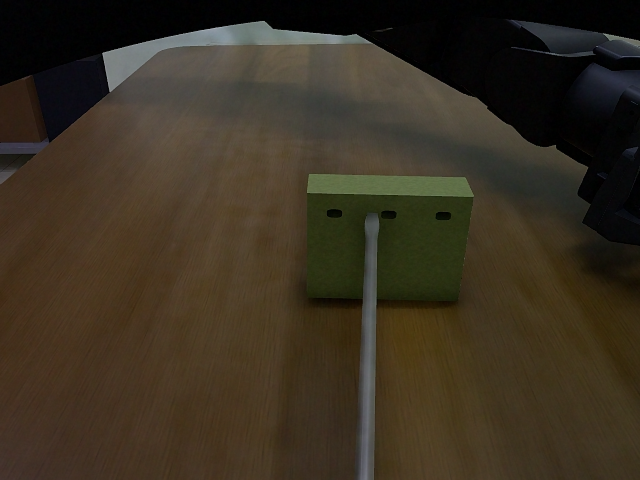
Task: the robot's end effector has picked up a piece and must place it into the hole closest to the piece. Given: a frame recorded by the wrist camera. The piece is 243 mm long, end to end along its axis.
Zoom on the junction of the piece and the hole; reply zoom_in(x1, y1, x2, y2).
zoom_in(330, 160, 430, 260)
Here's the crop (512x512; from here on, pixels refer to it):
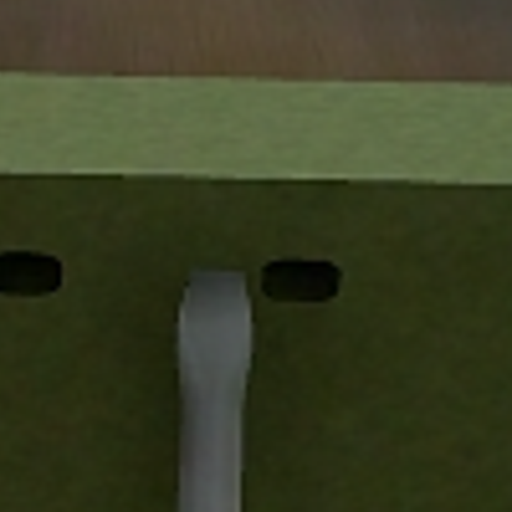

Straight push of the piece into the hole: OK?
Not yet. Tilt the piece's rear end 4 deg right, pivoting on its leading end. Shift the piece 7.3 mm right and 4.1 mm away from the camera. Then guide it straight in.
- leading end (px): (216, 273)
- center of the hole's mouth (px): (301, 280)
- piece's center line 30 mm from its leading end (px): (210, 446)
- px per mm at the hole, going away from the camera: 10.0
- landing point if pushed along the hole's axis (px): (214, 250)
